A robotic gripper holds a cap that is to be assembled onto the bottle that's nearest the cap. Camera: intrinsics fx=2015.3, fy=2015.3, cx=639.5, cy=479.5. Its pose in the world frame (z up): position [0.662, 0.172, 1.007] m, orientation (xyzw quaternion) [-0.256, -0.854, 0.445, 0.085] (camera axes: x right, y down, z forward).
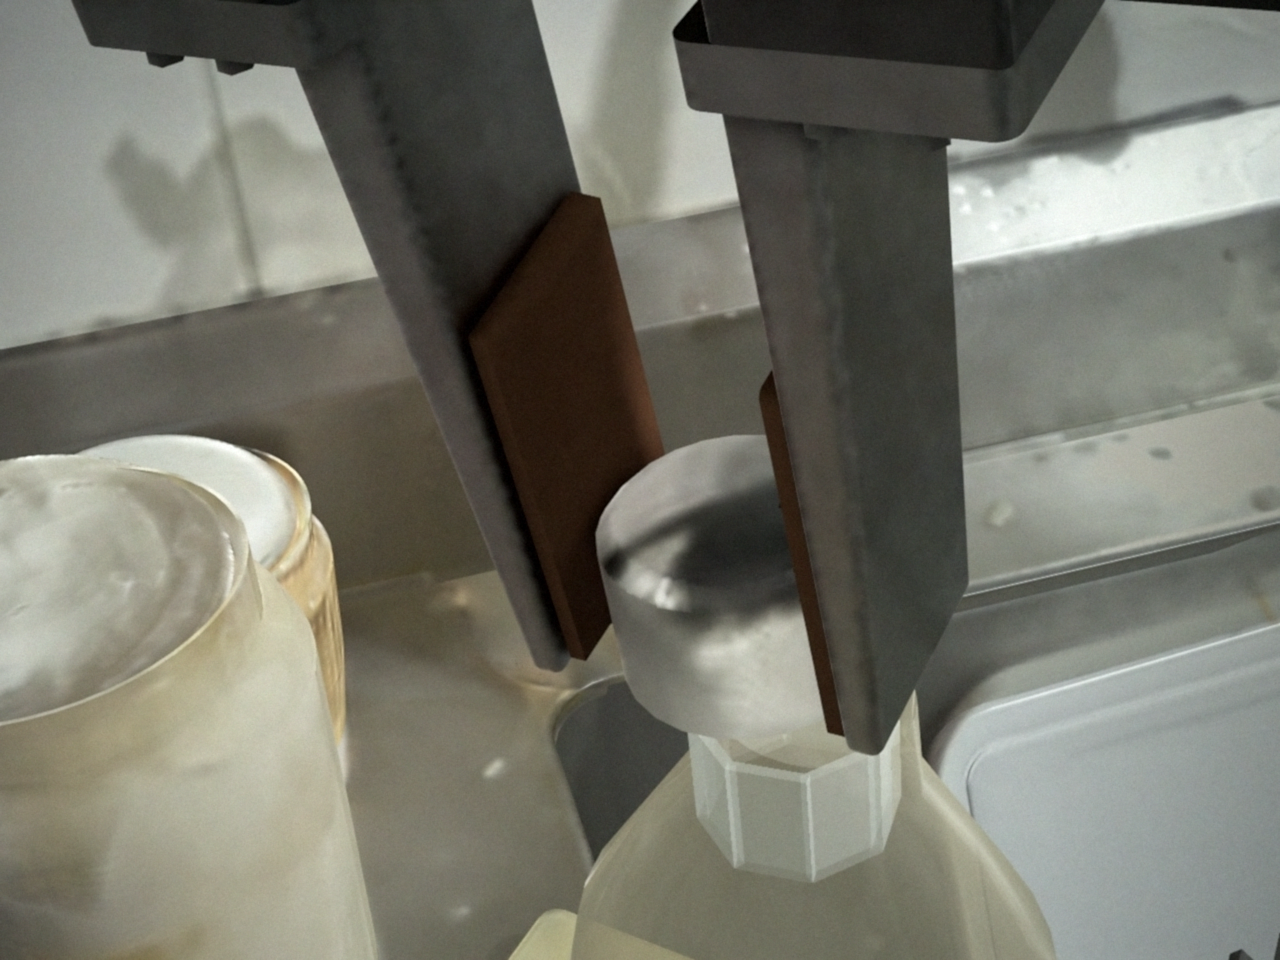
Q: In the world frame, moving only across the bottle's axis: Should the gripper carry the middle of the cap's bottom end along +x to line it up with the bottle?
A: no
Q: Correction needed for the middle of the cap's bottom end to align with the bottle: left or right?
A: right
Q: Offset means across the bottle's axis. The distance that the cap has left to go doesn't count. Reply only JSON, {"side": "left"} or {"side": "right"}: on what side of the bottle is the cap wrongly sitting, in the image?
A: {"side": "left"}
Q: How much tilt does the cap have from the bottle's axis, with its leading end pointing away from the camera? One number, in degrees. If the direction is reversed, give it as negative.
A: 1
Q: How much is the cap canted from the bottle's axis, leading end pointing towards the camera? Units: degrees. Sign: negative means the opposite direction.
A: -1
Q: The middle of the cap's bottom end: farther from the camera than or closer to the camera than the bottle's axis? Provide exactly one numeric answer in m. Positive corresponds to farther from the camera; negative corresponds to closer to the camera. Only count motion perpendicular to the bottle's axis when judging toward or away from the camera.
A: -0.0003
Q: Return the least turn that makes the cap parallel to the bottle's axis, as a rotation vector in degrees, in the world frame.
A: [-2, -4, 0]
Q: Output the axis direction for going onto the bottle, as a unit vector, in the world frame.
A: [0.00, 0.00, -1.00]
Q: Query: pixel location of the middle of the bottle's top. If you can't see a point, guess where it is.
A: (793, 707)
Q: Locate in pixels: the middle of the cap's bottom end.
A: (753, 645)
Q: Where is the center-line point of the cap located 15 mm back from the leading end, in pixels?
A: (735, 543)
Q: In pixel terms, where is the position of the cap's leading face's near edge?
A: (757, 738)
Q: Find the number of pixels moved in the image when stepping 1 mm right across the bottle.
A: 8.6
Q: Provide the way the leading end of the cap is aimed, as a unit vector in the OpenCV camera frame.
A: [0.16, 0.79, 0.59]
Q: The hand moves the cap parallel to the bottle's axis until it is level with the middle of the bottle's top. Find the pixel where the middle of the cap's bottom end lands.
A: (757, 711)
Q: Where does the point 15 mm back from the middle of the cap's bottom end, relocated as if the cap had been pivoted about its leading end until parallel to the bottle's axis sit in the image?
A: (746, 540)
